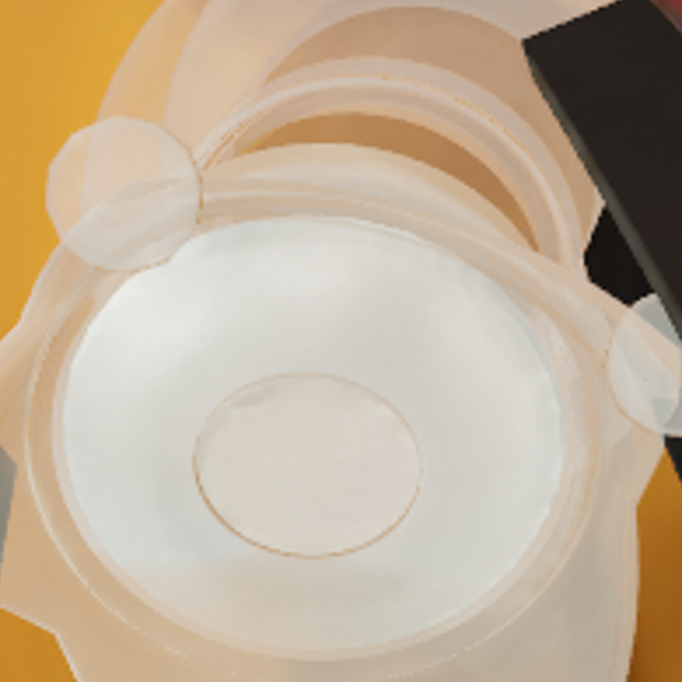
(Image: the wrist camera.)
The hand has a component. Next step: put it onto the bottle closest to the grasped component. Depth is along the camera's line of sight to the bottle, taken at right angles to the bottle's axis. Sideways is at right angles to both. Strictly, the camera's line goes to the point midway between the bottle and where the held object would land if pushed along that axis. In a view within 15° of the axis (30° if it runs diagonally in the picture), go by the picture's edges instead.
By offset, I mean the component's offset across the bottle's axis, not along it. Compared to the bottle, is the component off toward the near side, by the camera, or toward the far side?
Toward the far side, 5 mm.
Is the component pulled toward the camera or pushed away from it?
pushed
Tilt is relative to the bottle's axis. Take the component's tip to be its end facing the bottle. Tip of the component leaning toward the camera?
Yes
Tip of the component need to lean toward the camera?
No
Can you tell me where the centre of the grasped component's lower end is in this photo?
(322, 378)
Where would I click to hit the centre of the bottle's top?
(345, 312)
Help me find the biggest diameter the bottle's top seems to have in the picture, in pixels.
440 px
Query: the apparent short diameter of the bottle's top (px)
420 px
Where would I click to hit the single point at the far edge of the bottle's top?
(250, 486)
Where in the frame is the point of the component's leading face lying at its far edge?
(224, 550)
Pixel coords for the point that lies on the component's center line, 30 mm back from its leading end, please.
(279, 614)
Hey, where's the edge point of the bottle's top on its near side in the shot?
(445, 109)
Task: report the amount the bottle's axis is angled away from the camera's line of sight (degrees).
18°
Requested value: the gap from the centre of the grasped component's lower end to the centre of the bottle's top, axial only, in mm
4 mm
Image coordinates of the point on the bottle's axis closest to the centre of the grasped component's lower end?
(338, 325)
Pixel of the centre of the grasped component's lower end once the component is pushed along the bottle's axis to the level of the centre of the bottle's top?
(330, 364)
